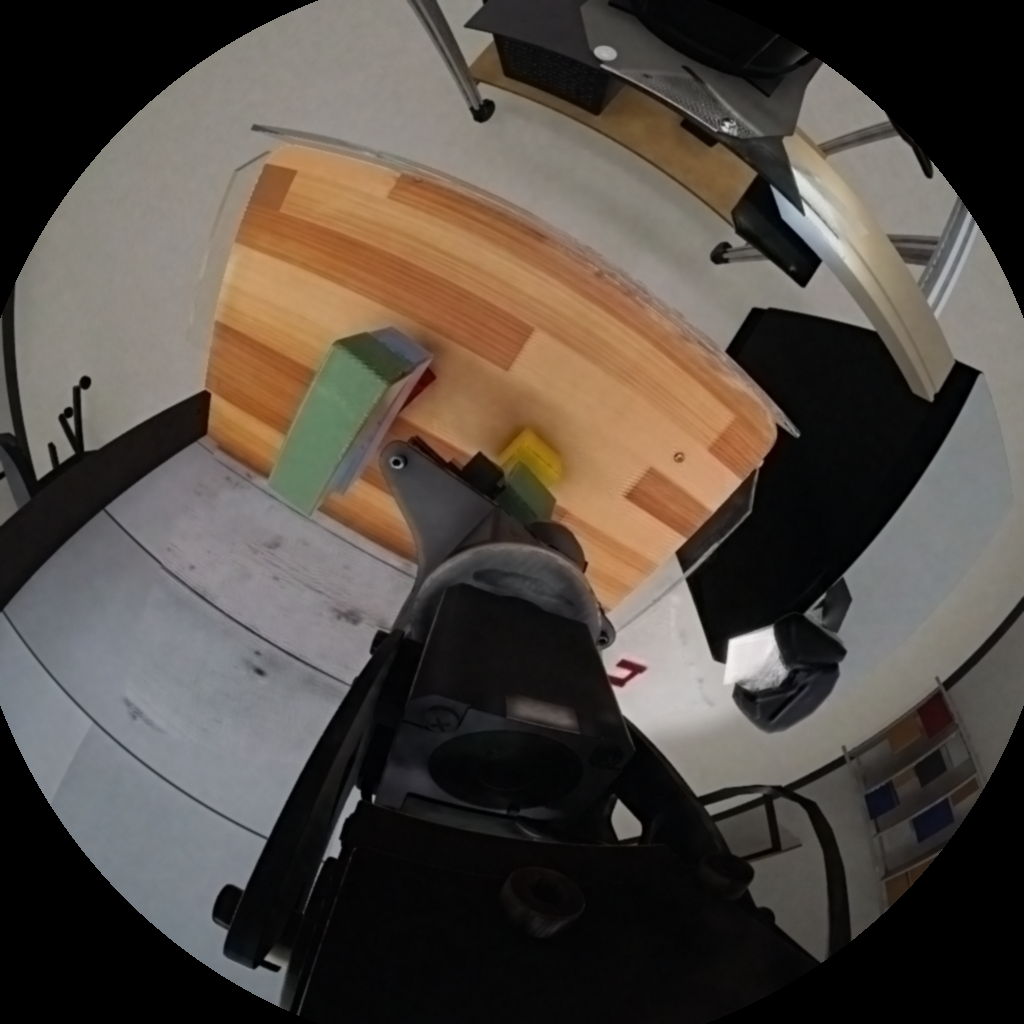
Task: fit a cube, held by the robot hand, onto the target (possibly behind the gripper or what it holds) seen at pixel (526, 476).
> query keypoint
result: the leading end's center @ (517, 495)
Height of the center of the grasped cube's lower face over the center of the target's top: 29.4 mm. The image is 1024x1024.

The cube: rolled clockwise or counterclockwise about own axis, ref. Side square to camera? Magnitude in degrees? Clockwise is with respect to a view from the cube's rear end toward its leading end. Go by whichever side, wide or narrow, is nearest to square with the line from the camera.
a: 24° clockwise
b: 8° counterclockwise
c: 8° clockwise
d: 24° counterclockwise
a

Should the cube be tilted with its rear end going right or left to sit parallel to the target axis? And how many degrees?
9° right

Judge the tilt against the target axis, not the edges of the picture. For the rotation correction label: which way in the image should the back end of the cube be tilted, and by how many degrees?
Right, 9°

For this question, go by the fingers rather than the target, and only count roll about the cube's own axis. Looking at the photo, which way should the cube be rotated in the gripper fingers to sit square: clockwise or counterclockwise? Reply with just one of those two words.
counterclockwise

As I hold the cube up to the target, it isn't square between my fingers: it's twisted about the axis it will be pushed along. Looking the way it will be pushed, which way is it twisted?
Clockwise

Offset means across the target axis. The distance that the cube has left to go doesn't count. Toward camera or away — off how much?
4 mm toward the camera.

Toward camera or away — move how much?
4 mm away from the camera.

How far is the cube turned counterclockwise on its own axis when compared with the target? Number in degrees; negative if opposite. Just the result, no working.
-5

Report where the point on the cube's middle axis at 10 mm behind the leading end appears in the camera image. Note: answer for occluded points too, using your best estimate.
(513, 504)

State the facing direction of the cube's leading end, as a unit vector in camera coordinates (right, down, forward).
[0.24, -0.49, 0.84]

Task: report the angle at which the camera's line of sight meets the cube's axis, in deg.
30

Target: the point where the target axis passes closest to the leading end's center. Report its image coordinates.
(522, 502)
